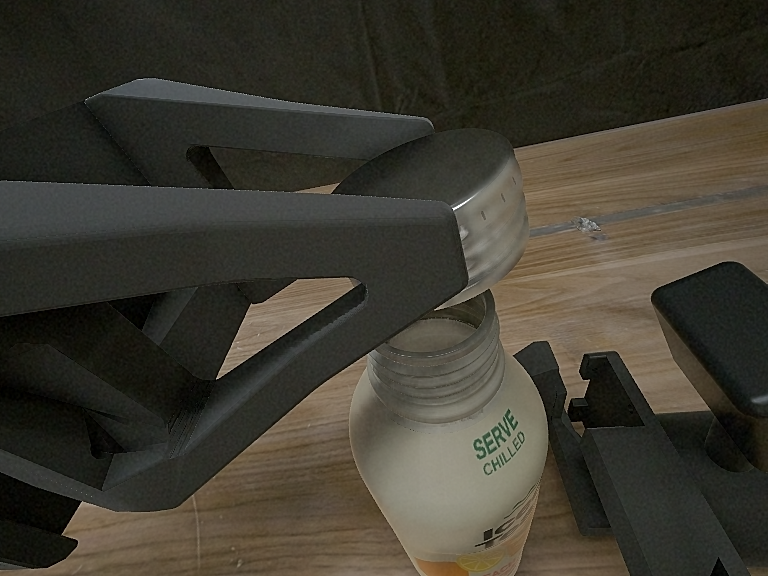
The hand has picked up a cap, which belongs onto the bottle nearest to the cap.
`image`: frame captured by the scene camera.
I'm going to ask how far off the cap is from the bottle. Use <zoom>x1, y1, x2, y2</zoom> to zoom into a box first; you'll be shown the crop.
<zoom>280, 170, 590, 480</zoom>
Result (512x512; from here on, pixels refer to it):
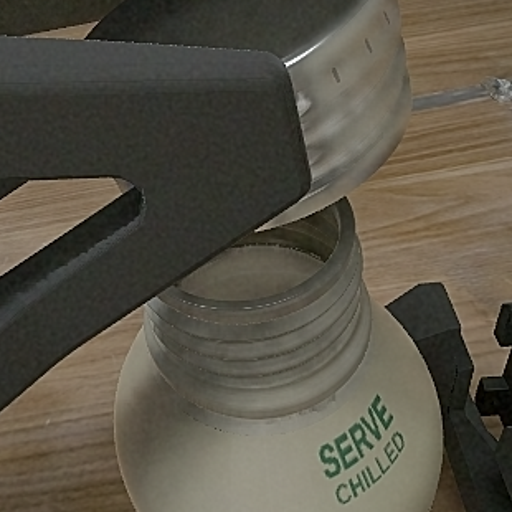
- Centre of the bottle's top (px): (239, 221)
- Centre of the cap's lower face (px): (253, 125)
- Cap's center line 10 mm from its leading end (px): (229, 60)
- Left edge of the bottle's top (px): (130, 235)
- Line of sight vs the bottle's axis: 46.5 degrees
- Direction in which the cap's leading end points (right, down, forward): [0.37, 0.70, 0.61]
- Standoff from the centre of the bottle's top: 16.2 mm
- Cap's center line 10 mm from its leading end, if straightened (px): (245, 56)
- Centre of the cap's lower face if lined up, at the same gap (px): (225, 132)
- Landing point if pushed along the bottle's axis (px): (264, 214)
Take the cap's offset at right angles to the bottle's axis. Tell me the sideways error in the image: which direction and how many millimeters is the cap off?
Right, 3.8 mm
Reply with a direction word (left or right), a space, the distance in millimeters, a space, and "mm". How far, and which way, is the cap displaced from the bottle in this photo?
right 3.8 mm
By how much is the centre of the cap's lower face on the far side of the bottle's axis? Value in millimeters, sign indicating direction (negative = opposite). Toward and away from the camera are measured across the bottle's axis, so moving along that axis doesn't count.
0.7
